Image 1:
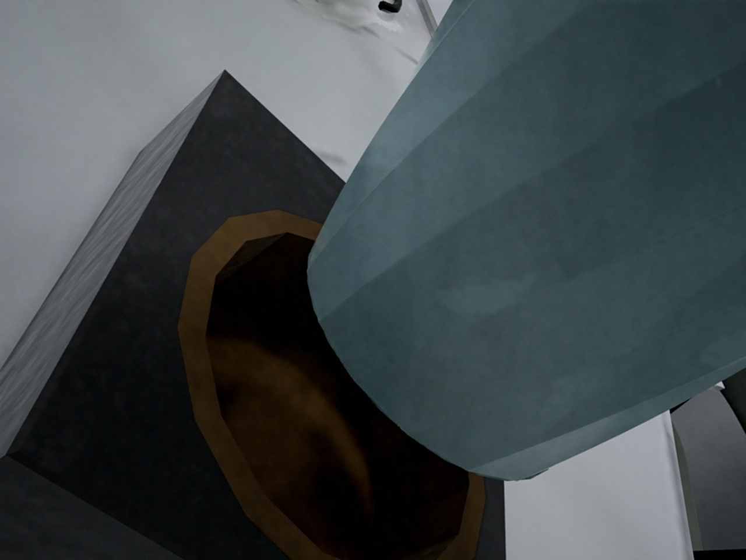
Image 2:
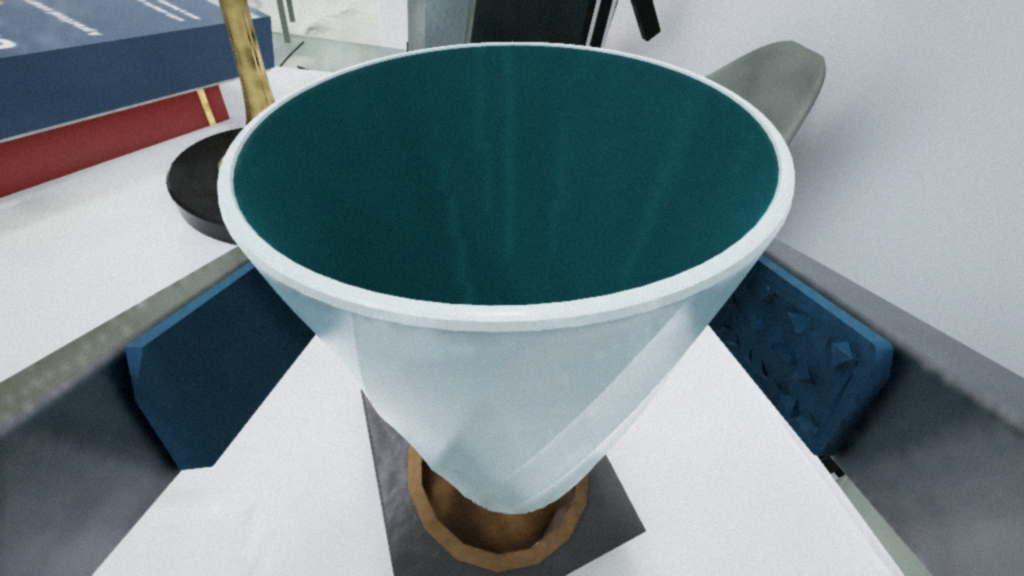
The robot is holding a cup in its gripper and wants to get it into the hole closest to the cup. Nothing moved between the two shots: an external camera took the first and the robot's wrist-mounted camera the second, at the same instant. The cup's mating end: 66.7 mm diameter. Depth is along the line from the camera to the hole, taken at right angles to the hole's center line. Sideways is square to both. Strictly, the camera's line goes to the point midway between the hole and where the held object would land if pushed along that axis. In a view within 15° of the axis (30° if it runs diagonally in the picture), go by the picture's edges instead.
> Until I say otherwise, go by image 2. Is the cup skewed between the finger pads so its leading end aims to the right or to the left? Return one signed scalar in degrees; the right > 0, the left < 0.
0.0
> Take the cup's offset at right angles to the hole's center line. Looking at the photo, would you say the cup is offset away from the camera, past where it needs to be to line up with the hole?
Yes
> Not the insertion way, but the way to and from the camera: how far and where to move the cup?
3.5 mm closer to the camera
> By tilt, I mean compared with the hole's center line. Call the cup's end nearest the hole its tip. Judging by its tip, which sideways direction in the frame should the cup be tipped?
Left
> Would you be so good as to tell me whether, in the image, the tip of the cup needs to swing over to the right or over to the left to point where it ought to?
It needs to swing 11.6° over to the left.
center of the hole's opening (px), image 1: (354,389)
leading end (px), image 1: (441,338)
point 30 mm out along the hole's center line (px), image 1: (477,318)
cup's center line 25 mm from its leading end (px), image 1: (535,247)
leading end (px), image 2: (513,432)
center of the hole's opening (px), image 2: (501,457)
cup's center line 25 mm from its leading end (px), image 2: (512,404)
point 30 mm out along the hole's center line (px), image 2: (516,432)
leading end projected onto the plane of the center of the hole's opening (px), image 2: (503,449)
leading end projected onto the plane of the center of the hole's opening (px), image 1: (363,384)
